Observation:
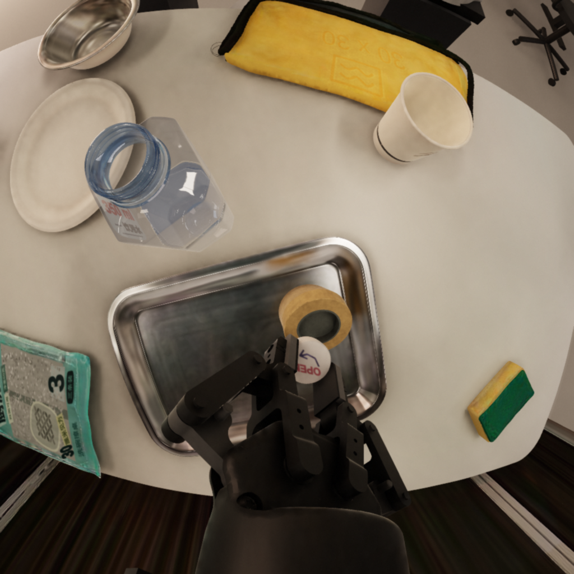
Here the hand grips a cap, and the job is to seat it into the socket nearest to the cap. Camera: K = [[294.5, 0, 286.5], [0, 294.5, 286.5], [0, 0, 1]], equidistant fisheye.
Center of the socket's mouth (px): [319, 328]
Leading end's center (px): [304, 358]
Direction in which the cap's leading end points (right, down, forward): [-0.21, -0.05, 0.98]
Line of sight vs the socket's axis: 42 deg
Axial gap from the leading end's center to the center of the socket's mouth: 34.3 mm
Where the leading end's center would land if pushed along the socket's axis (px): [296, 328]
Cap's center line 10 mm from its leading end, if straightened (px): [307, 368]
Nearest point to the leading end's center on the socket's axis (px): [329, 357]

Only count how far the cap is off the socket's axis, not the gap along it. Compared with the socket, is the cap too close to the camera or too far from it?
Too close

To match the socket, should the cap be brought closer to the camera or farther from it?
Farther

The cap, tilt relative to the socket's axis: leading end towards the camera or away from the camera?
Away

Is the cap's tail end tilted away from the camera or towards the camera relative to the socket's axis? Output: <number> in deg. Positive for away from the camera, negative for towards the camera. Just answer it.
-26
